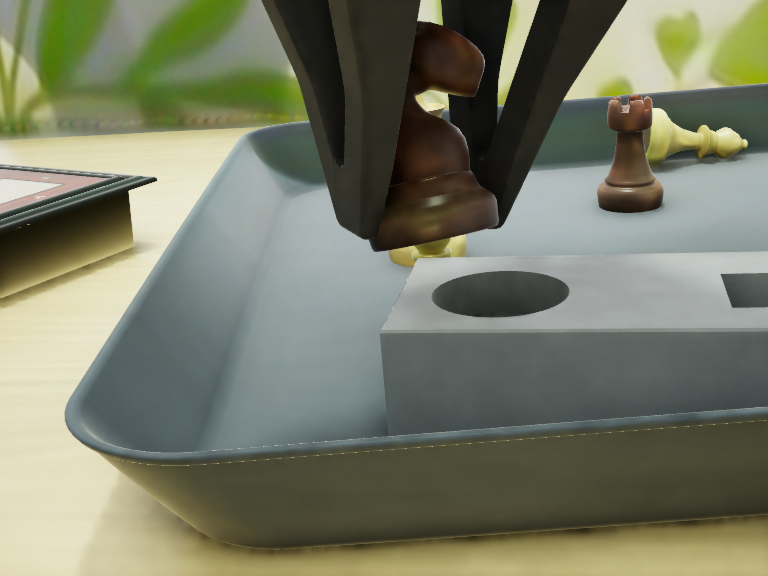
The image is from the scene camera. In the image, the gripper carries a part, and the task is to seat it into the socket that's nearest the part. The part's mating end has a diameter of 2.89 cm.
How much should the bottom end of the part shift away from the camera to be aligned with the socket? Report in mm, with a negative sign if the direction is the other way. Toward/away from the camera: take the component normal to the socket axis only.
+8.5
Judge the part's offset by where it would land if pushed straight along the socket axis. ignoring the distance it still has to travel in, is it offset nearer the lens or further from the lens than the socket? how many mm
nearer the lens, 8.5 mm
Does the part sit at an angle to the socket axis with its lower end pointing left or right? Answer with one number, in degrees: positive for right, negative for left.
+9
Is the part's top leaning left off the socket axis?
Yes
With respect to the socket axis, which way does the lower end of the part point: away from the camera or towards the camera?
Towards
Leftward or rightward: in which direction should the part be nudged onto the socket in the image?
Rightward
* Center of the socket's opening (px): (499, 292)
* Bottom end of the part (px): (435, 238)
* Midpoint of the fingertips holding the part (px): (420, 228)
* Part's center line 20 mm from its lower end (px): (416, 147)
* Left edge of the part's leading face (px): (372, 252)
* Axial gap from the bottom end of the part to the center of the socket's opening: 16.2 mm
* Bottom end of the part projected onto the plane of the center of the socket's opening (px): (440, 308)
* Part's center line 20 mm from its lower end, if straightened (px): (429, 147)
